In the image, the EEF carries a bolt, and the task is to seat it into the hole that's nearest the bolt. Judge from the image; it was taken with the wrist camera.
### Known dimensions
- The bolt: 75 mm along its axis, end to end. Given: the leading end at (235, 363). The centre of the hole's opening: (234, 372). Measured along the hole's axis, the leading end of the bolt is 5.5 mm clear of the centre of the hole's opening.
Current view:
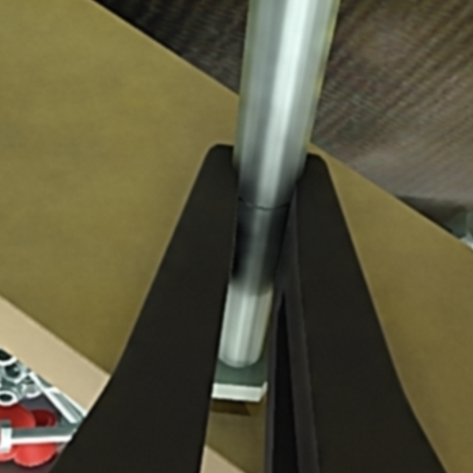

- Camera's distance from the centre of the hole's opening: 12.2 cm
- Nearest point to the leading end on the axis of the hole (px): (238, 362)
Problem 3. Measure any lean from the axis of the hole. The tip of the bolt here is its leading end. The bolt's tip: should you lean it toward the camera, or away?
away
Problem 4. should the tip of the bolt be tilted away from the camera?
yes
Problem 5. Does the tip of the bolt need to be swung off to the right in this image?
No.
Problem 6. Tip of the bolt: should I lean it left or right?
Left.
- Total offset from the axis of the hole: 0.4 mm
